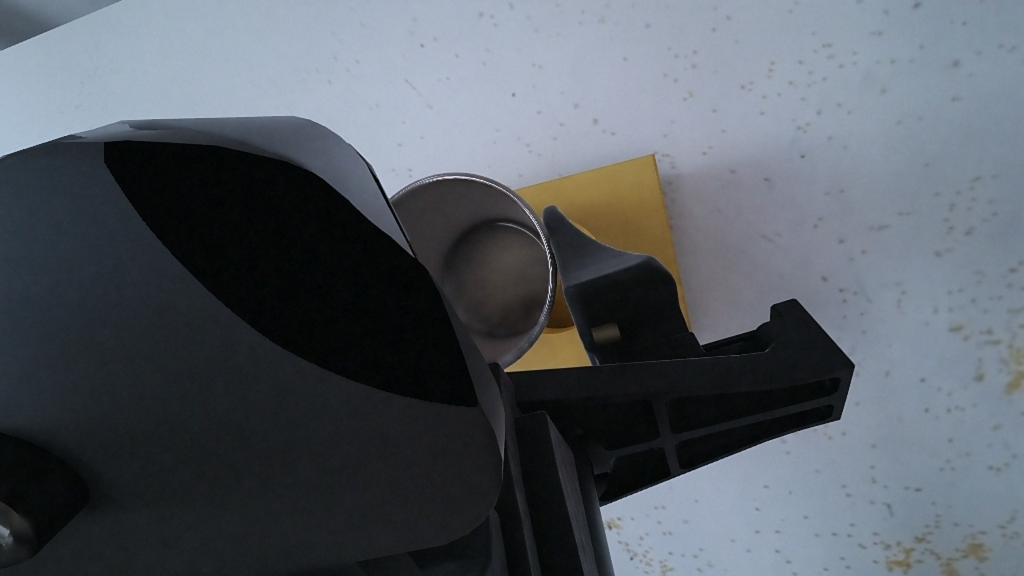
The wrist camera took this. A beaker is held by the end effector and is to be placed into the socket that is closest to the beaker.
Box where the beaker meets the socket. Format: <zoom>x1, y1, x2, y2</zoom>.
<zoom>310, 130, 670, 490</zoom>
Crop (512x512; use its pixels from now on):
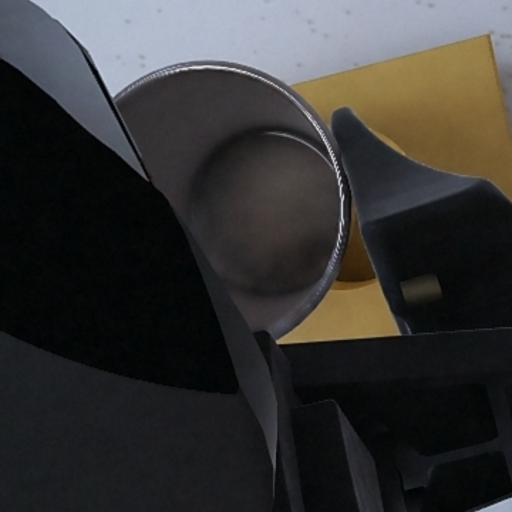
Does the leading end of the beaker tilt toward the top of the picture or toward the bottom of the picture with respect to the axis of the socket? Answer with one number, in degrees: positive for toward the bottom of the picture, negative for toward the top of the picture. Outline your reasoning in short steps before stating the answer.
Leading end at (270,211)
50 mm back along its center line: (234,210)
If it were straight, that would be at (223,206)
The difference has a component of 3.8 px toward the bottom of the picture
At about 3.53 px/mm, that's 3.8 / 3.53 = 1.1 mm
Its back end leans asin(1.1 / 50) = 1° that way, so its leading end points toward the top of the picture
=> -1
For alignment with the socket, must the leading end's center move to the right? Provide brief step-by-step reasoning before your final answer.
Leading end at (270,211), socket at (338,206)
Gap along the axis ≈ 17.5 mm
Pushed straight in, it lands at (282,212)
Its miss has a component of 56.1 px to the left
Scale that way ≈ 2.51 px/mm
Offset = 56.1 / 2.51 = 22.4 mm
=> yes
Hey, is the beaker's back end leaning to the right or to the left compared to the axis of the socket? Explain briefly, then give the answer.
Leading end at (270,211)
50 mm back along its center line: (234,210)
If it were straight, that would be at (223,206)
The difference has a component of 11.3 px to the right
At about 3.35 px/mm, that's 11.3 / 3.35 = 3.4 mm
Its back end leans asin(3.4 / 50) = 4° that way, so its leading end points to the left
=> right
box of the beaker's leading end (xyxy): [191, 128, 353, 293]
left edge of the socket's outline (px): (258,207)
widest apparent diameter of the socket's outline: 167 px
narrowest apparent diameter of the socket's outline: 164 px
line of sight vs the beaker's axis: 12°
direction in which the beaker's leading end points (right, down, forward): [0.17, -0.02, 0.98]
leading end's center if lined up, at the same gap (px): (330,205)
